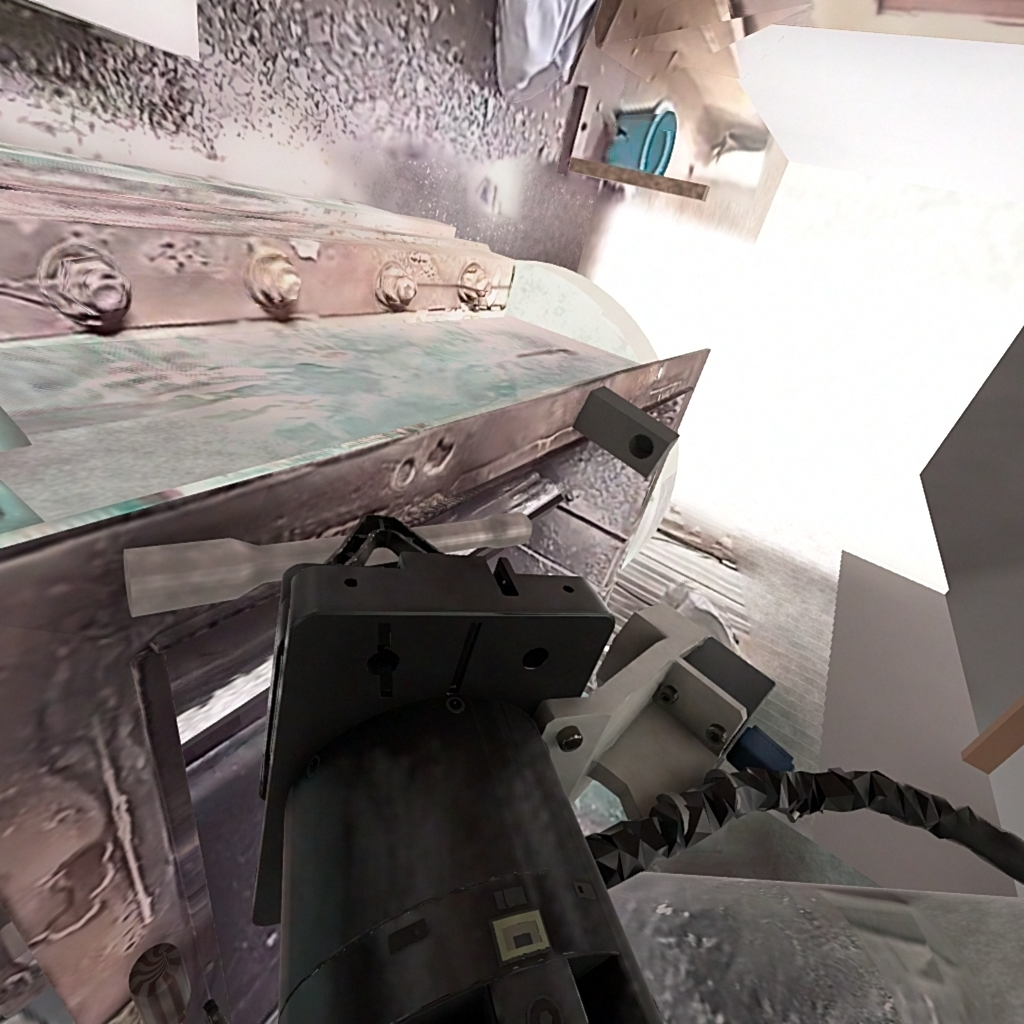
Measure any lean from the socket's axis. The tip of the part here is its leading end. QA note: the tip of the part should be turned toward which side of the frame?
Left
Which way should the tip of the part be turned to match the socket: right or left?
Left
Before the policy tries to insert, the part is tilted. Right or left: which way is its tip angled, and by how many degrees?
Right, 18 degrees
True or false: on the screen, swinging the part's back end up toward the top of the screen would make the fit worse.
True
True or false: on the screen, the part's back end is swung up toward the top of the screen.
True
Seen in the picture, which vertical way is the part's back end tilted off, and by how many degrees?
Up, 10°
